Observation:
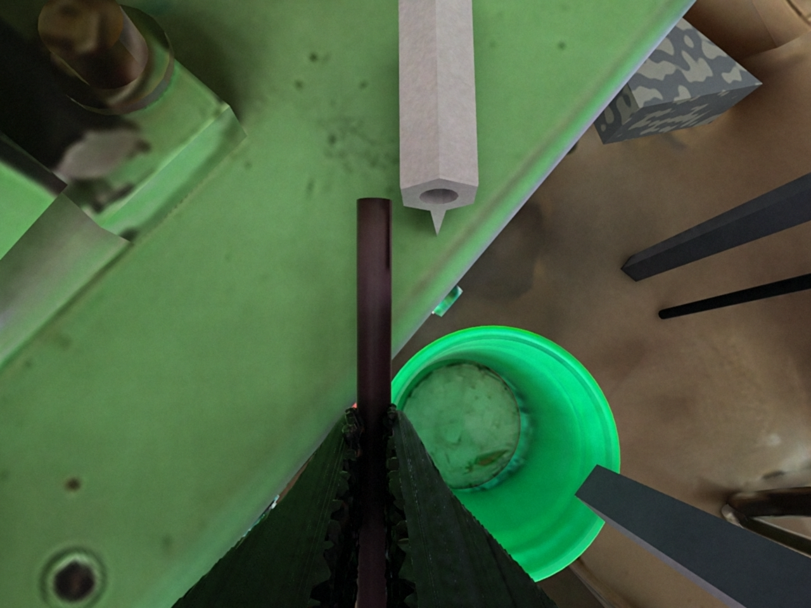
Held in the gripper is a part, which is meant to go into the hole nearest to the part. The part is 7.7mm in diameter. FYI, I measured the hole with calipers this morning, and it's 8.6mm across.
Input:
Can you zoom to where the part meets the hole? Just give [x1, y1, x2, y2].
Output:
[210, 50, 530, 370]
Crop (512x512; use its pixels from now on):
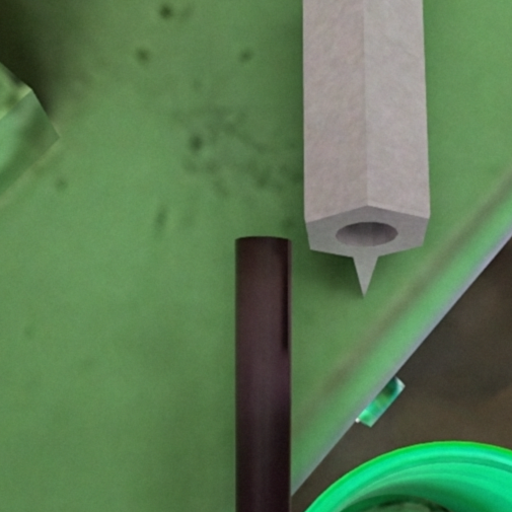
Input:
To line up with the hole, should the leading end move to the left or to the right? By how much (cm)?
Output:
1.4 cm right
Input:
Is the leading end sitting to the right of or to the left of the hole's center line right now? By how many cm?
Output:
1.4 cm left
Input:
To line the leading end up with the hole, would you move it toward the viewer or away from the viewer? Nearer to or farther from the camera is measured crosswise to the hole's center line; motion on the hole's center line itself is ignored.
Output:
Away
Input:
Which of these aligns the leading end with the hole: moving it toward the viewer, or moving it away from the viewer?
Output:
Away
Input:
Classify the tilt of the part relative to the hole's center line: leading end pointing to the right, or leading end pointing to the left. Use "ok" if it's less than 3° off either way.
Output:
ok
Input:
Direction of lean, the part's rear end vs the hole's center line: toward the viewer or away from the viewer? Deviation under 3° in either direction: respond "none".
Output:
Away
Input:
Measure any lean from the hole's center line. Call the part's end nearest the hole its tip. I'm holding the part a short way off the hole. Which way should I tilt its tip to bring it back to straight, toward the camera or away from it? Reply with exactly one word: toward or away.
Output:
away
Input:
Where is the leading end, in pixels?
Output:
(263, 241)
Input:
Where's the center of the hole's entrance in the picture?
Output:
(366, 234)
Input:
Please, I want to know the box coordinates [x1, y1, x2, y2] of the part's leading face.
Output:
[234, 235, 292, 246]
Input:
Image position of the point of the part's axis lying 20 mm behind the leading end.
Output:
(262, 392)
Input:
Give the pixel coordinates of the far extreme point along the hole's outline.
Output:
(364, 246)
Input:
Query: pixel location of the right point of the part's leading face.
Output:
(292, 241)
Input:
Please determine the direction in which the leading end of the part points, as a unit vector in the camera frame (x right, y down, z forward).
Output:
[0.01, -1.00, -0.06]
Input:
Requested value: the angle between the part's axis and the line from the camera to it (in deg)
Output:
80
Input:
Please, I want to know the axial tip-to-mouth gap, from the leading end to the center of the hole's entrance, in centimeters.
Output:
0.2
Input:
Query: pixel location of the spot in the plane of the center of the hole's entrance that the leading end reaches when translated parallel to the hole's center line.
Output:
(263, 227)
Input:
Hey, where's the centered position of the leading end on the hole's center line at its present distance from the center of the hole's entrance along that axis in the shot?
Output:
(366, 248)
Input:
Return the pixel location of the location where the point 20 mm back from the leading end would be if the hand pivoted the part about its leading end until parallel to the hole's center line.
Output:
(262, 390)
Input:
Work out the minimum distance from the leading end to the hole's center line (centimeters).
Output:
1.4
